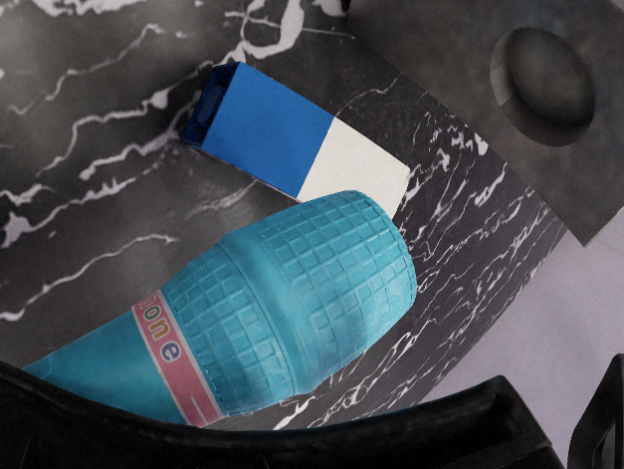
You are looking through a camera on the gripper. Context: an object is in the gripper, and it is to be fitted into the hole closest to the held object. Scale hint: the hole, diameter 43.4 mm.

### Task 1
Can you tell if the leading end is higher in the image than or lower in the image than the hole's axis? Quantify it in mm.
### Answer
lower, 3 mm
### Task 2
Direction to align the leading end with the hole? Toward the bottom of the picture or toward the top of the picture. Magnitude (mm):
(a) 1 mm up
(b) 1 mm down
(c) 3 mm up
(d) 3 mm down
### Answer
c
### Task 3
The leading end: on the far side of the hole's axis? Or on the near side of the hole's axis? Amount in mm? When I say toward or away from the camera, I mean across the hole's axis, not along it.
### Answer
far side, 15 mm
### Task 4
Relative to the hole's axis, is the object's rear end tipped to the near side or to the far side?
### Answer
far side
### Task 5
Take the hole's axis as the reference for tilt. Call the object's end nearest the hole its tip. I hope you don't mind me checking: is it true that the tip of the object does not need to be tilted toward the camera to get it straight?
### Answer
Yes
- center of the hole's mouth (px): (540, 88)
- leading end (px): (382, 246)
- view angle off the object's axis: 67 degrees
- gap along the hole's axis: 93 mm
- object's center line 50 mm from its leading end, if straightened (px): (242, 354)
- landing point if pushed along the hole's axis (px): (524, 117)
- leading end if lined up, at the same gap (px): (400, 215)
